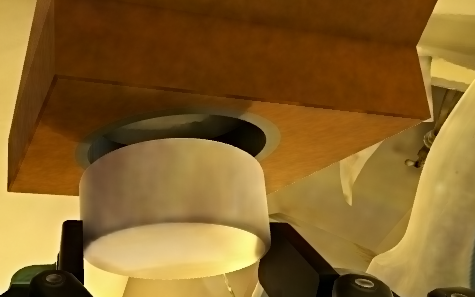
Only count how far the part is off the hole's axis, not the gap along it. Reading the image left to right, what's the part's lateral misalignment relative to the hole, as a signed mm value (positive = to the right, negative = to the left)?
-3 mm
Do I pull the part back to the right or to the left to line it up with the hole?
right
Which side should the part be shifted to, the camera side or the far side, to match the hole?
The far side, 12 mm.
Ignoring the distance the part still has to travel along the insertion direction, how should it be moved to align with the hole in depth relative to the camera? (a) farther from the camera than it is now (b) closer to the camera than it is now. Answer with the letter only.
a
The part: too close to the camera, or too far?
Too close
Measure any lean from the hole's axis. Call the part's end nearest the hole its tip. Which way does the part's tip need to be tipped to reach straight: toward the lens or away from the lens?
Toward the lens, by 8°.
